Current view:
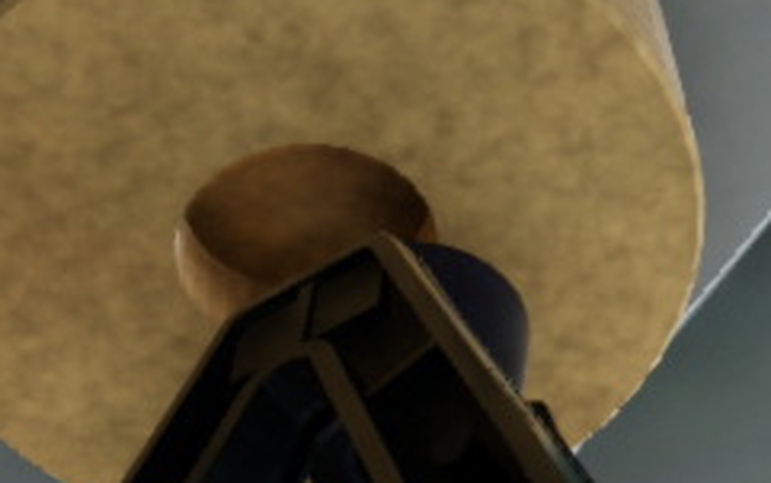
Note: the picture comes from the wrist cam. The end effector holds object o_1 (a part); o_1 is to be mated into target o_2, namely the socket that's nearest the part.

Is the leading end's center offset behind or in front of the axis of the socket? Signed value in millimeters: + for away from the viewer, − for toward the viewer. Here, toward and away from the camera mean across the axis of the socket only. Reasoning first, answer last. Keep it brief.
Leading end at (404, 335), socket at (307, 251)
Gap along the axis ≈ 7.1 mm
Pushed straight in, it lands at (401, 273)
Its miss has a component of 27.0 px away from the viewer
Scale that way ≈ 10.49 px/mm
Offset = 27.0 / 10.49 = 2.6 mm
Answer: 2.6
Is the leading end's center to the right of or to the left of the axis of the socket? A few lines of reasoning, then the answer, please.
Leading end at (404, 335), socket at (307, 251)
Gap along the axis ≈ 7.1 mm
Pushed straight in, it lands at (401, 273)
Its miss has a component of 92.9 px to the right
Scale that way ≈ 13.33 px/mm
Offset = 92.9 / 13.33 = 7.0 mm
Answer: Right
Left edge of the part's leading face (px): (277, 339)
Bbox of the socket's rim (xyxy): [174, 144, 437, 351]
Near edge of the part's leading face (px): (403, 236)
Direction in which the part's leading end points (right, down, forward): [-0.08, -0.52, 0.85]
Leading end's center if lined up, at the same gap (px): (307, 312)
